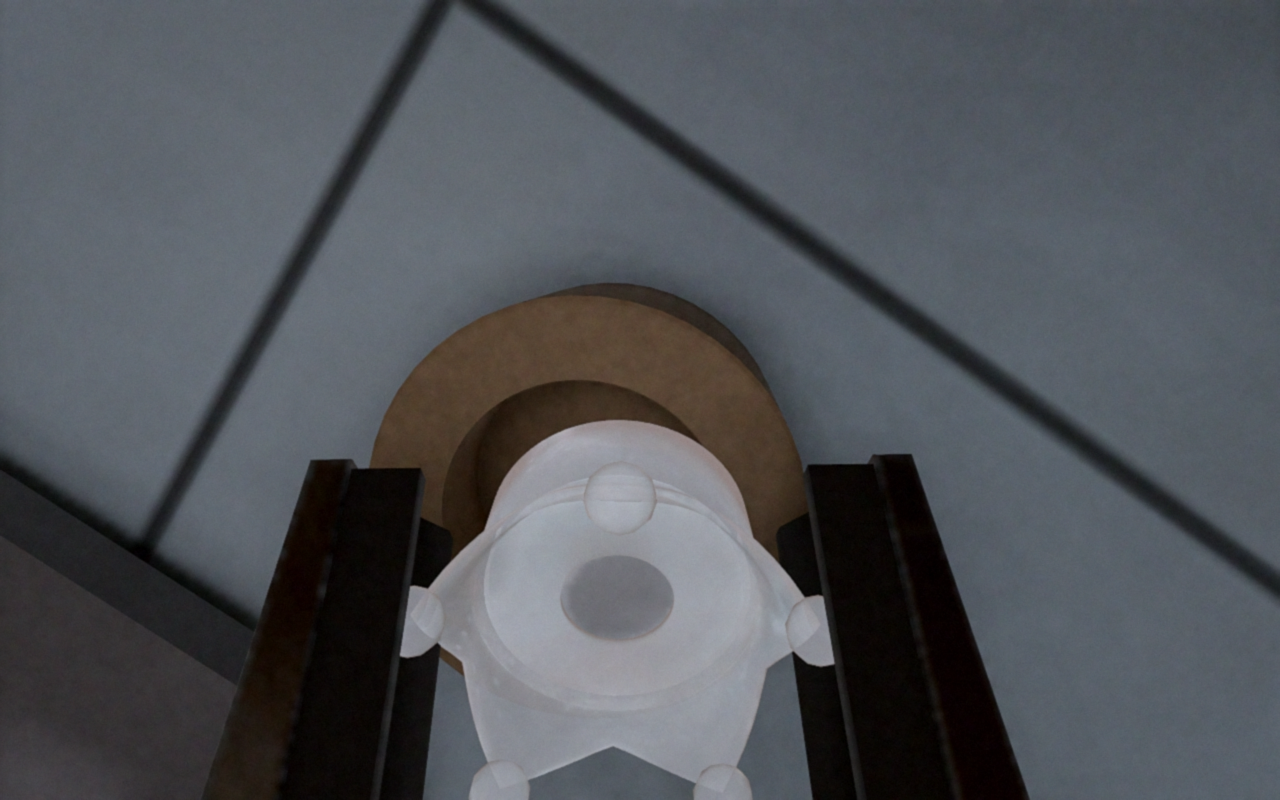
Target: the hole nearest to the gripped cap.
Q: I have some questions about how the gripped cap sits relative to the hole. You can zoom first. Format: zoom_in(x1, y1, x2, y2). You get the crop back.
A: zoom_in(280, 120, 960, 800)
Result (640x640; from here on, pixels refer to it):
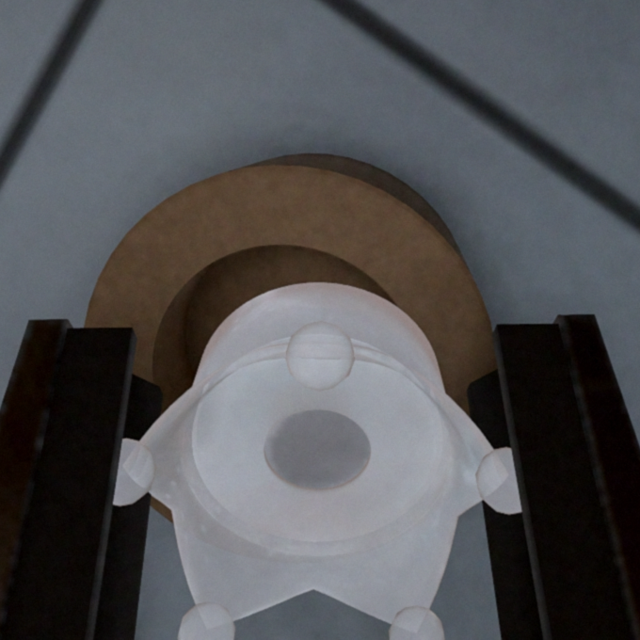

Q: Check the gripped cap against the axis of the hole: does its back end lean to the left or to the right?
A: Right

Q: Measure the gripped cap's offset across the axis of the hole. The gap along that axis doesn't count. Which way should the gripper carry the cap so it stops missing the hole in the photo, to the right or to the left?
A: It should carry it to the left.

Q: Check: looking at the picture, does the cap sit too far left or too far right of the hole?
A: Too far right

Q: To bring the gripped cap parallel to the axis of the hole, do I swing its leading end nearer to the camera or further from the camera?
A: Further

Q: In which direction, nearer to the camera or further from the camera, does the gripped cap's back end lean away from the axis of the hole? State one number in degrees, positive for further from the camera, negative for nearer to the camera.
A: 10

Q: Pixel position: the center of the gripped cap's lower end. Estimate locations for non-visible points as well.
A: (319, 391)

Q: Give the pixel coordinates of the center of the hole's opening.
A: (284, 377)

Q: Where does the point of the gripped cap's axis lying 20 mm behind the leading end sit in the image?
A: (316, 476)

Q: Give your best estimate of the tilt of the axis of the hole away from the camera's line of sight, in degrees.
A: 23

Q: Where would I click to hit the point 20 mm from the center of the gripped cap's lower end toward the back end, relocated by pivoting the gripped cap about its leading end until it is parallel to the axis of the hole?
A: (302, 449)

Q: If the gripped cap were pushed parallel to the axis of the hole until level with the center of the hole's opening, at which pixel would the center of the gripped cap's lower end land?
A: (322, 379)
